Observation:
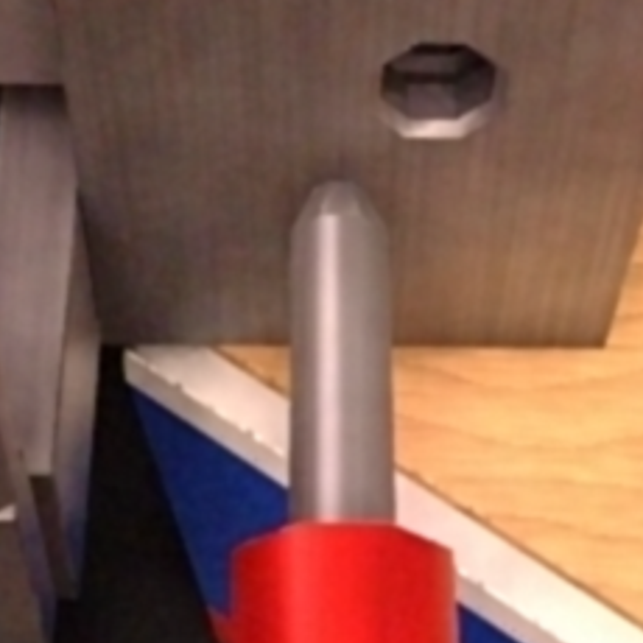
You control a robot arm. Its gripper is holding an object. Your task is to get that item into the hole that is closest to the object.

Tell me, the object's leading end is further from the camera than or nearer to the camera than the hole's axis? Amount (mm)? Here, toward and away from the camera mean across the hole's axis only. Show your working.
Leading end at (338, 192), hole at (439, 90)
Gap along the axis ≈ 3.0 mm
Pushed straight in, it lands at (338, 165)
Its miss has a component of 71.1 px further from the camera
Scale that way ≈ 7.88 px/mm
Offset = 71.1 / 7.88 = 9.0 mm
Final answer: further, 9.0 mm

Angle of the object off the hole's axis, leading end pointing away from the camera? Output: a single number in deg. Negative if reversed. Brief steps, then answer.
Leading end at (338, 192)
30 mm back along its center line: (341, 522)
If it were straight, that would be at (341, 509)
The difference has a component of 13.5 px further from the camera
At about 6.26 px/mm, that's 13.5 / 6.26 = 2.2 mm
Its tail end leans asin(2.2 / 30) = 4° that way, so its leading end points nearer to the camera
Final answer: -4

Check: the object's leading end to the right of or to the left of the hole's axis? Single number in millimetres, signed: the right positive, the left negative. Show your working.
Leading end at (338, 192), hole at (439, 90)
Gap along the axis ≈ 3.0 mm
Pushed straight in, it lands at (338, 165)
Its miss has a component of 102.9 px to the left
Scale that way ≈ 12.04 px/mm
Offset = 102.9 / 12.04 = 8.5 mm
Final answer: -8.5
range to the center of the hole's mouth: 13.8 cm
